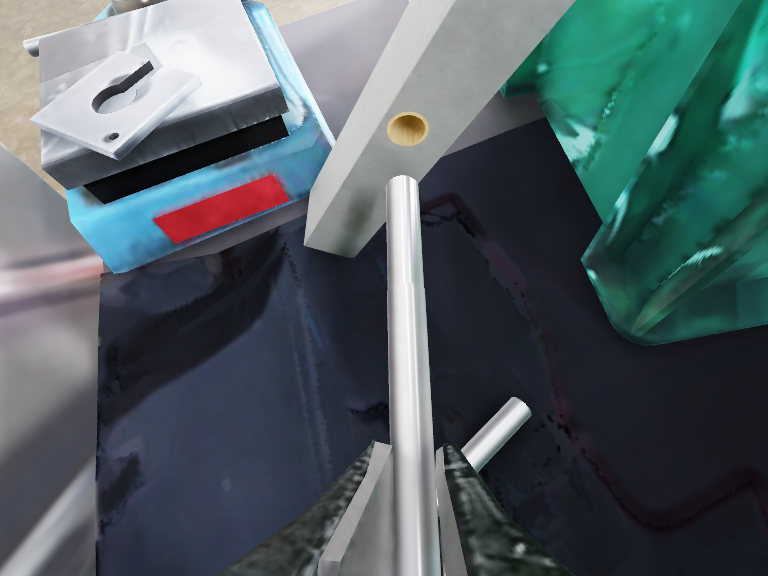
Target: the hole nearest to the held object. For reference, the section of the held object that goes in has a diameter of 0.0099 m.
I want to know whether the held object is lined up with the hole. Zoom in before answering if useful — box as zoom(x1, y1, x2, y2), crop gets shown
zoom(290, 60, 550, 320)
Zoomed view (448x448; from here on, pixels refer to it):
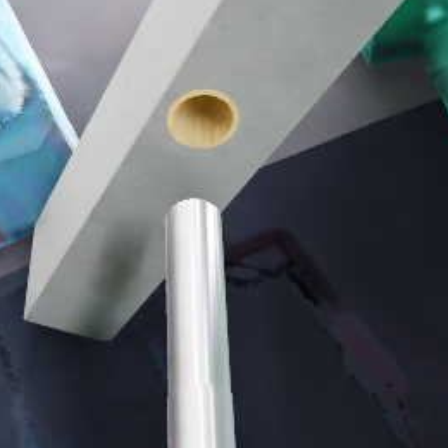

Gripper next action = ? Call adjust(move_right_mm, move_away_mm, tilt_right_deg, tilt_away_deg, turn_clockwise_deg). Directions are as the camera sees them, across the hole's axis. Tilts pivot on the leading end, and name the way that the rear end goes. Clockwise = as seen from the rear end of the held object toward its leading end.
adjust(2.3, -1.7, -1, -6, 0)

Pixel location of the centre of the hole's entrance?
(203, 120)

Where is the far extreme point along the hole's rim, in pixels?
(203, 144)

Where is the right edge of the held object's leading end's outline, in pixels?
(221, 212)

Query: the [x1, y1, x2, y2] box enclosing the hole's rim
[173, 95, 232, 143]

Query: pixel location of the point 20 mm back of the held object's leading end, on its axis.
(196, 313)

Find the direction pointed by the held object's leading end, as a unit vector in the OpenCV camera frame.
[-0.01, -0.93, 0.37]

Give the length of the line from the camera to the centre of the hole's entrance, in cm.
14.0 cm

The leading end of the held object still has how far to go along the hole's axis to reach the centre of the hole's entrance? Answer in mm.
22 mm

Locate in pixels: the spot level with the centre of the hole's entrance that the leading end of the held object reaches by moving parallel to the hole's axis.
(191, 127)

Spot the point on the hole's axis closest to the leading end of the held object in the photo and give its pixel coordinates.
(205, 206)
